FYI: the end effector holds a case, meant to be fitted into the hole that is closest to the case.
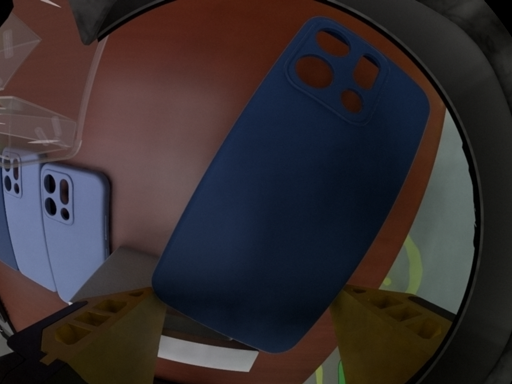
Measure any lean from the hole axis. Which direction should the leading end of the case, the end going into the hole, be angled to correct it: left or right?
right
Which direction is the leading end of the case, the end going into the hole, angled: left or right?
left
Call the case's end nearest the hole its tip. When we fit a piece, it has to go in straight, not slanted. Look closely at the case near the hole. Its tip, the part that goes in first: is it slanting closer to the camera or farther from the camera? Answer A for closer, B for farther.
A
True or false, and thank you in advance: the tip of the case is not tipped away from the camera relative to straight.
True
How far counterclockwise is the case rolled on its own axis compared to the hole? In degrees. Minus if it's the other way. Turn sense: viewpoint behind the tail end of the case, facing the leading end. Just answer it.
-6
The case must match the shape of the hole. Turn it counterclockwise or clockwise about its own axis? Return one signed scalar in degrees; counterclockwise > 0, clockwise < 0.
6
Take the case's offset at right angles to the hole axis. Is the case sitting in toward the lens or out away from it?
in
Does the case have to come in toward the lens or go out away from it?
out
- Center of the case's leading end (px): (217, 326)
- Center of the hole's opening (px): (166, 320)
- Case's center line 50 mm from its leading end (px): (277, 238)
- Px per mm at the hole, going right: 1.8
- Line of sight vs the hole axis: 40 degrees
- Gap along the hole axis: 16 mm
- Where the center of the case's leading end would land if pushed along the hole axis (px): (212, 345)
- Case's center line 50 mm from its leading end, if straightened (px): (240, 231)
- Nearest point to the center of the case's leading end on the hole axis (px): (167, 300)
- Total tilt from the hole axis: 20 degrees
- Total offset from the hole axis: 28 mm
